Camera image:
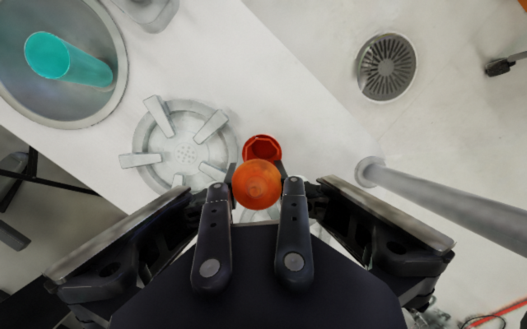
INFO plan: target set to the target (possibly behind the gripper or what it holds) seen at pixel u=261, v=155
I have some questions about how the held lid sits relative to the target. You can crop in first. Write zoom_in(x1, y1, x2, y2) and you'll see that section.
zoom_in(190, 110, 330, 250)
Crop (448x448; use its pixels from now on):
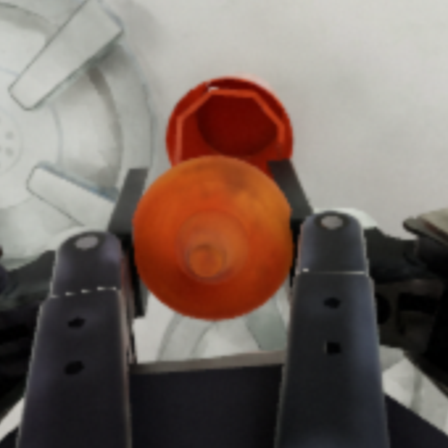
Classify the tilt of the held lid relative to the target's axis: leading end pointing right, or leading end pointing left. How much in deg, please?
1° left
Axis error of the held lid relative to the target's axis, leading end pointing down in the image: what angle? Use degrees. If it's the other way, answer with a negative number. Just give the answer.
10
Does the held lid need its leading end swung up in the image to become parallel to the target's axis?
yes
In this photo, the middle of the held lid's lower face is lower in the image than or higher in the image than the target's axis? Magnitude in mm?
16.6 mm lower
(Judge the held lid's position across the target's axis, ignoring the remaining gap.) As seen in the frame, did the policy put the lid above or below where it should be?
Below
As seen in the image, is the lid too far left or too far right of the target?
Too far left
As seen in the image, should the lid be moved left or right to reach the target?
Right
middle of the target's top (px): (229, 144)
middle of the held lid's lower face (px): (213, 238)
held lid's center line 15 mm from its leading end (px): (213, 248)
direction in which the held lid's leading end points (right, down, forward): [-0.04, -0.02, 1.00]
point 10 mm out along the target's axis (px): (230, 150)
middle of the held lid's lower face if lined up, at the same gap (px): (232, 161)
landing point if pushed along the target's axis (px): (214, 207)
